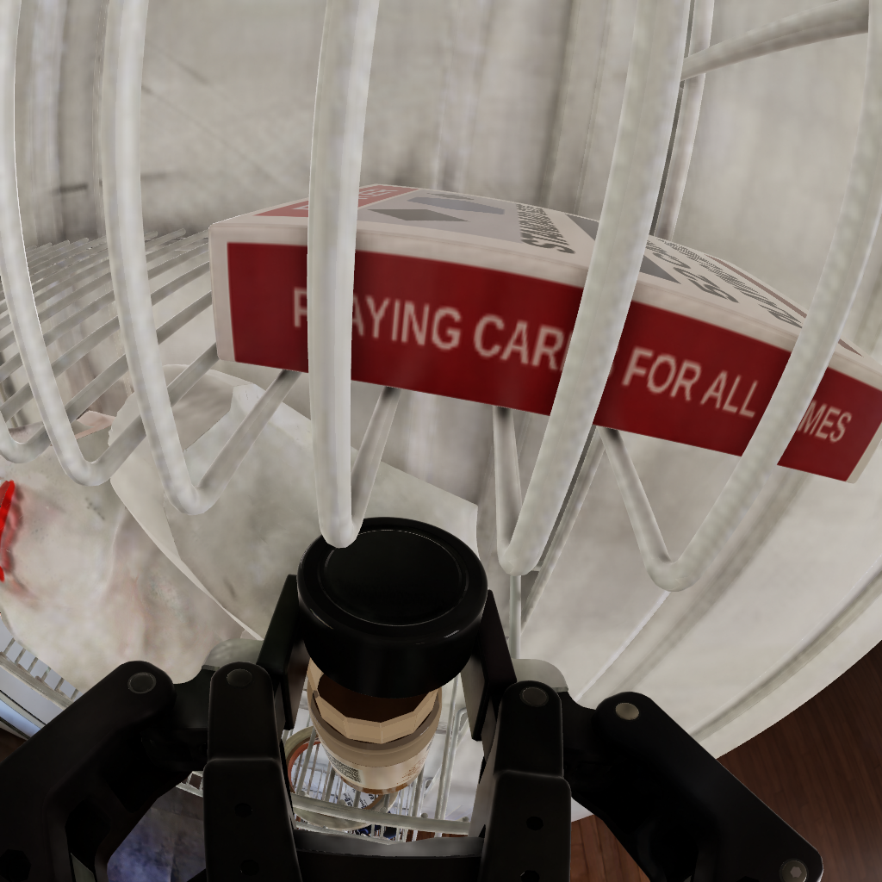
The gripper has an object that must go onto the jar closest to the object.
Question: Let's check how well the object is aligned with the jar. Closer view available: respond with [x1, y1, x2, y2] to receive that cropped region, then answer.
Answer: [270, 510, 530, 770]
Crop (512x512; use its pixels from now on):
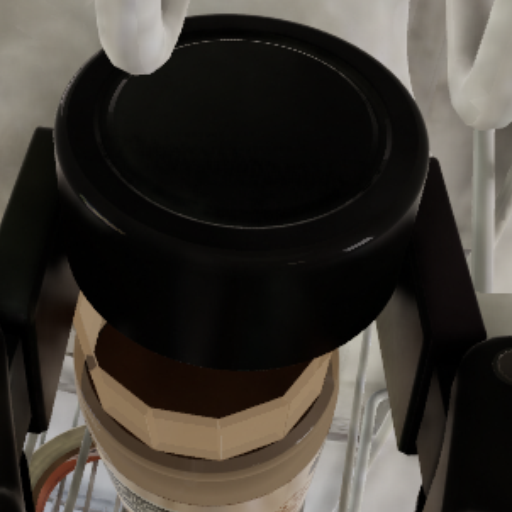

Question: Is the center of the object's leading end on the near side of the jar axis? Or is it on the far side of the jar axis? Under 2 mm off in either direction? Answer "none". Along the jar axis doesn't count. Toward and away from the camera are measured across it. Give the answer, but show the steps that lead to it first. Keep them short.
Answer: Bottom at (234, 231), jar at (205, 304)
Gap along the axis ≈ 15.9 mm
Pushed straight on, it lands at (231, 286)
Its miss has a component of 19.7 px to the far side
Scale that way ≈ 6.05 px/mm
Offset = 19.7 / 6.05 = 3.3 mm
So: far side

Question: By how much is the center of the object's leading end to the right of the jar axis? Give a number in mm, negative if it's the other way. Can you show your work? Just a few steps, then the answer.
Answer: Bottom at (234, 231), jar at (205, 304)
Gap along the axis ≈ 15.9 mm
Pushed straight on, it lands at (231, 286)
Its miss has a component of 26.5 px right
Scale that way ≈ 7.03 px/mm
Offset = 26.5 / 7.03 = 3.8 mm
So: +3.8

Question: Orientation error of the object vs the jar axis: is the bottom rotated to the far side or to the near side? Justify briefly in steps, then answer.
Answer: If it were straight, the object would be seen about 31° from end-on
It's seen about 41° from end-on
Its top leans 41 - 31 = 10° to the far side, so its bottom points to the near side
So: near side

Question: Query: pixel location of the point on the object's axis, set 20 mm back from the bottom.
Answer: (243, 119)

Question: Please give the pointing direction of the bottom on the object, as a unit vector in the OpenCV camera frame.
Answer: [-0.12, 0.90, 0.41]

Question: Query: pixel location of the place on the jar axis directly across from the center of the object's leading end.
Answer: (204, 251)

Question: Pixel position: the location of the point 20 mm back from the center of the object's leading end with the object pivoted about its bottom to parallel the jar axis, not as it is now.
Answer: (239, 141)
